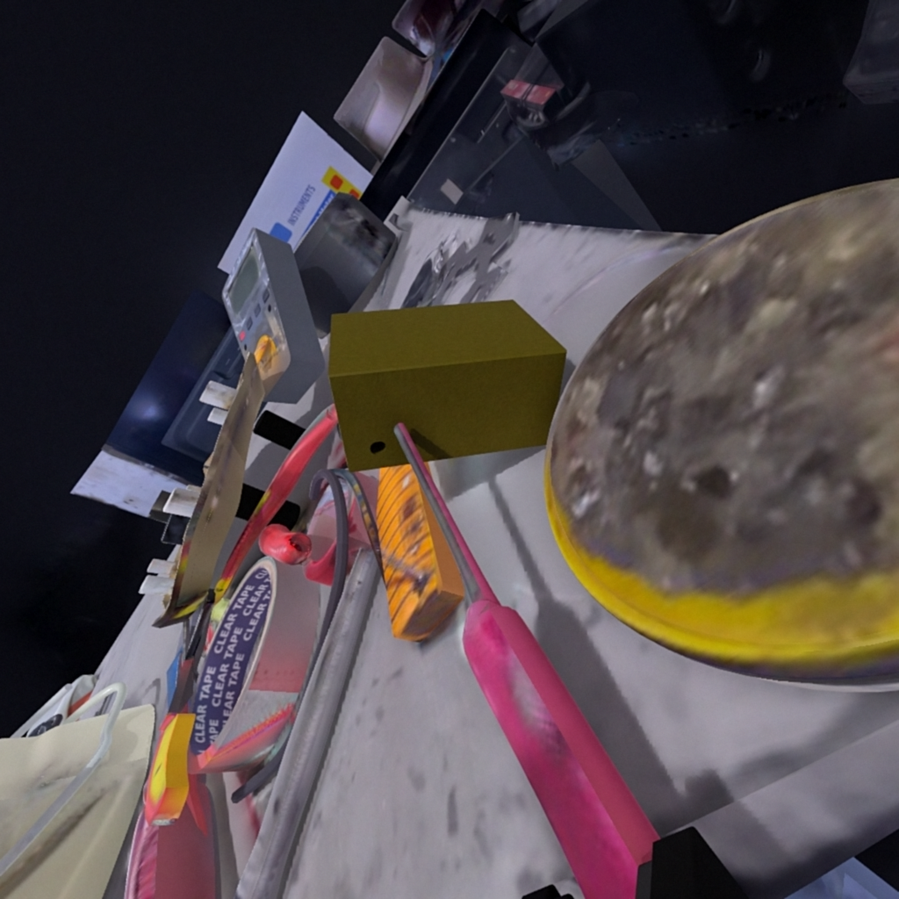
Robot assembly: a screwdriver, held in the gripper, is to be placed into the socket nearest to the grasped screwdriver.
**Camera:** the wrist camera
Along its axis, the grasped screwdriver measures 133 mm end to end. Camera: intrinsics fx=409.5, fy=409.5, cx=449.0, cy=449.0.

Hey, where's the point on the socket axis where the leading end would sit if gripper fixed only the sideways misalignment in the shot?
[378, 451]
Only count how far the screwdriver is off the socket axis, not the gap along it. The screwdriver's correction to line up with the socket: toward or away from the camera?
Away
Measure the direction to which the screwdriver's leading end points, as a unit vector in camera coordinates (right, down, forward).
[-0.43, -0.69, 0.57]
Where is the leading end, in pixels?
[398, 427]
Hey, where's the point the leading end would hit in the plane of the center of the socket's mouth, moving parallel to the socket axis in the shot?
[398, 424]
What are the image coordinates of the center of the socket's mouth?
[378, 448]
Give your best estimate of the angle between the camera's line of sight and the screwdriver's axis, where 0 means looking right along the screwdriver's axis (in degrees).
48.9 deg
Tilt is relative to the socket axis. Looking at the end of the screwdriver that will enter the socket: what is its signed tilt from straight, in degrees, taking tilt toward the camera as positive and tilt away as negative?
12.8°
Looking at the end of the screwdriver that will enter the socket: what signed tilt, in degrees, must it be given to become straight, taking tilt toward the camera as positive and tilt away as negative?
-12.8°
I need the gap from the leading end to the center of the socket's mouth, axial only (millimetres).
2 mm
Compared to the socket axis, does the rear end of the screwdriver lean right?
Yes
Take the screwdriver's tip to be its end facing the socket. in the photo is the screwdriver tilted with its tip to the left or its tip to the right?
left
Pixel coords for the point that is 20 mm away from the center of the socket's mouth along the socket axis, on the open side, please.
[383, 491]
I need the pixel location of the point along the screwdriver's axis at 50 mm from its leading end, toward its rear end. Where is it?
[478, 573]
